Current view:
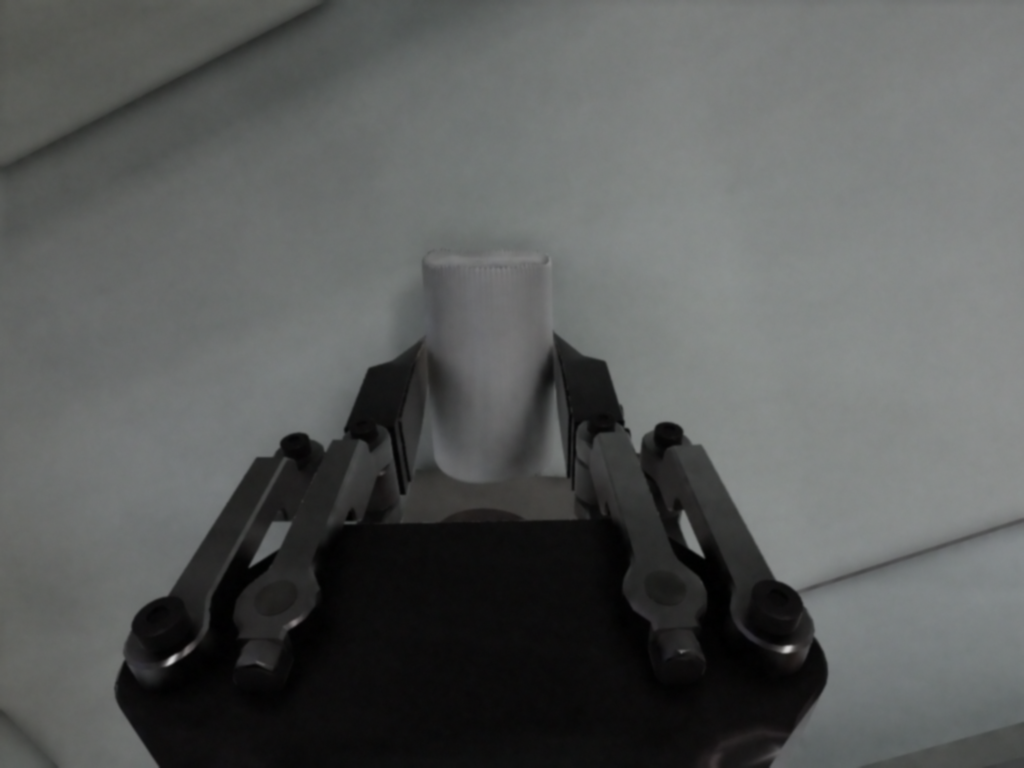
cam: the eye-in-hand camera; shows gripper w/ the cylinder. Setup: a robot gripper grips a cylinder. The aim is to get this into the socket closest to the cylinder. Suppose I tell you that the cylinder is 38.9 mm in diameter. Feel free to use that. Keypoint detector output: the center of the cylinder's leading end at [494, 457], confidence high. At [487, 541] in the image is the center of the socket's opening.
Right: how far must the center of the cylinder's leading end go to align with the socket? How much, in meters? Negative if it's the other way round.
-0.0001
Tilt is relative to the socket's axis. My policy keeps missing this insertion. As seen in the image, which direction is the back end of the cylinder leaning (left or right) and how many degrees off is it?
Left, 6.0 degrees
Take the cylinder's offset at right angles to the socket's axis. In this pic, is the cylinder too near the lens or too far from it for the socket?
Too far
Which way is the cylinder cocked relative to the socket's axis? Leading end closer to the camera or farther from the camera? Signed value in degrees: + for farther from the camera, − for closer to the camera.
-1.2
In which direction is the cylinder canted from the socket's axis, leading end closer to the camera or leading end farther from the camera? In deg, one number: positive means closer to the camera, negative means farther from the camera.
1.2
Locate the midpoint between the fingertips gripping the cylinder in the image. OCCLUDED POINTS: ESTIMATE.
[491, 338]
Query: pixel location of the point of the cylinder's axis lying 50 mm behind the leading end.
[487, 301]
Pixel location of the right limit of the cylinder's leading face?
[553, 456]
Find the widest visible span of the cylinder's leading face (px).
117 px
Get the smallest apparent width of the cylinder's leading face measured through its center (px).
55 px
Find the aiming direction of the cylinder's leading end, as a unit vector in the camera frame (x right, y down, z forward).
[0.03, 0.94, 0.34]
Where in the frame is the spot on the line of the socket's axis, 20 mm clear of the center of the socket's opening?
[491, 490]
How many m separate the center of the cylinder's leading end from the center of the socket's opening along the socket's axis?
0.0308 m
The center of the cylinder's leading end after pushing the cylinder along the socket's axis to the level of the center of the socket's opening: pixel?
[488, 538]
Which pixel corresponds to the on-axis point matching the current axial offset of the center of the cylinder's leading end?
[493, 460]
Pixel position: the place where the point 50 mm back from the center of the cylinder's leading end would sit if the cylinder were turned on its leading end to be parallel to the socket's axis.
[506, 303]
